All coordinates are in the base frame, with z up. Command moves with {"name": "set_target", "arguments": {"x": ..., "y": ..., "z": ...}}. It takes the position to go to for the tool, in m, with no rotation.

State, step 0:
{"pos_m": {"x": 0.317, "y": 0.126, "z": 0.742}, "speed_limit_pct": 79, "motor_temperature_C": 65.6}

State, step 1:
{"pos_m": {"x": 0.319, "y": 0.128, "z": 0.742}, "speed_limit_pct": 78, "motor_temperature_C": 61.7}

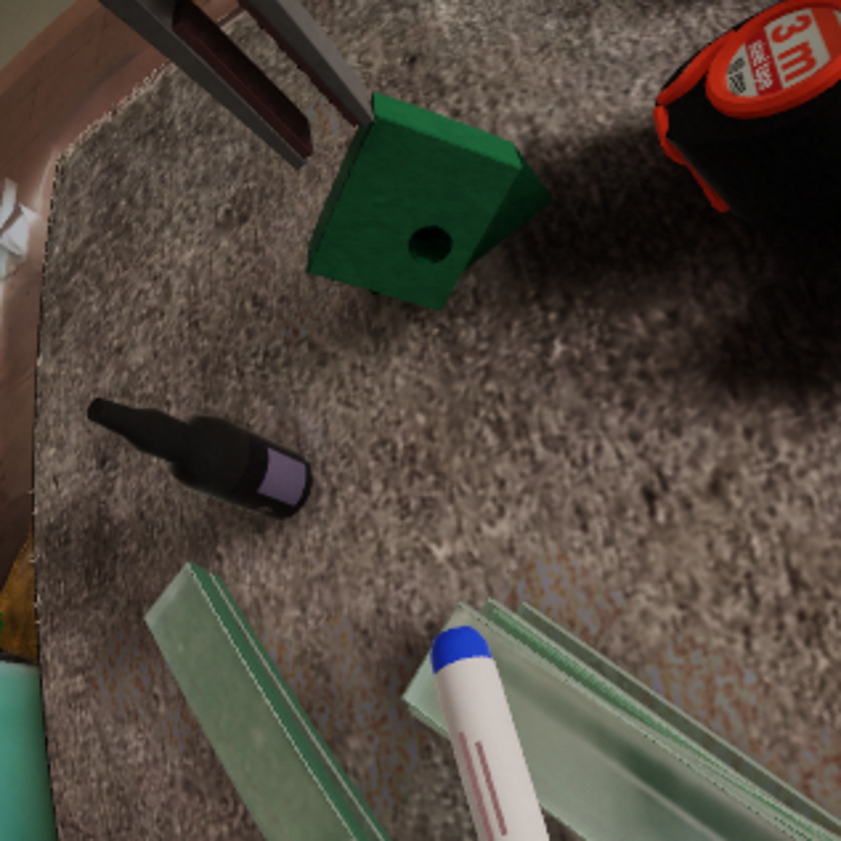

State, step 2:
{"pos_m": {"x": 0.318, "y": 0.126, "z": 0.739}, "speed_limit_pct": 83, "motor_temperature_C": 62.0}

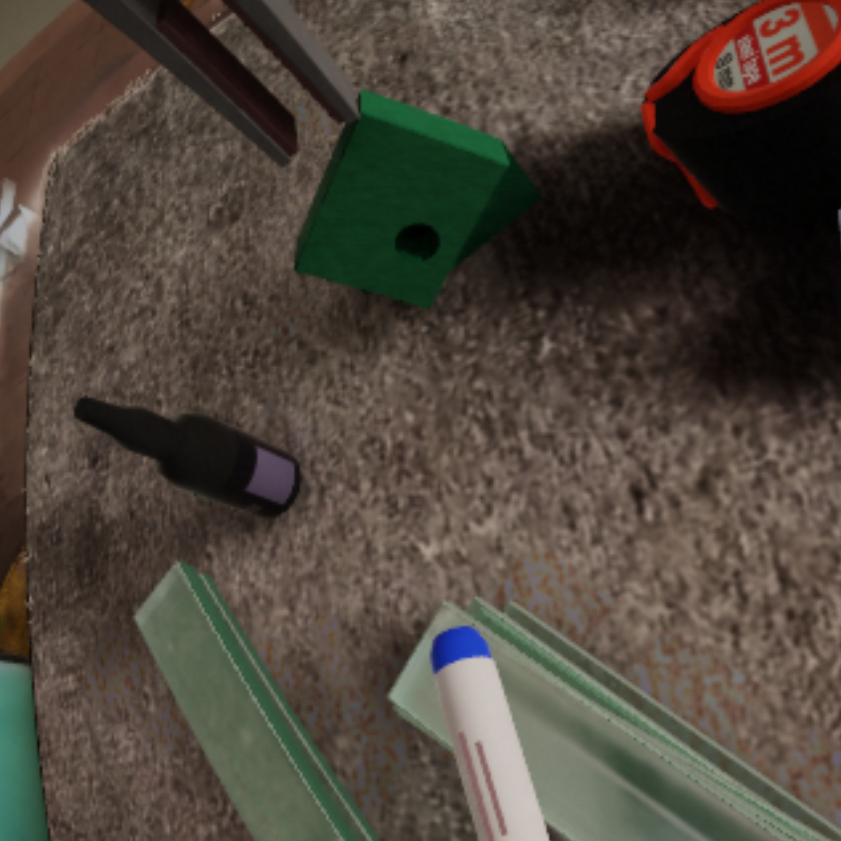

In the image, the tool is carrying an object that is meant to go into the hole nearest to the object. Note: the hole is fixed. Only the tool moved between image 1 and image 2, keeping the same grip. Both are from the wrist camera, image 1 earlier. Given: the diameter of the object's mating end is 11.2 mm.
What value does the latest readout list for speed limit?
83%

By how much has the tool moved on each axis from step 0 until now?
{"x": 0.001, "y": 0.000, "z": -0.003}

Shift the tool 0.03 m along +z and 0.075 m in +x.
{"name": "set_target", "arguments": {"x": 0.393, "y": 0.126, "z": 0.769}}
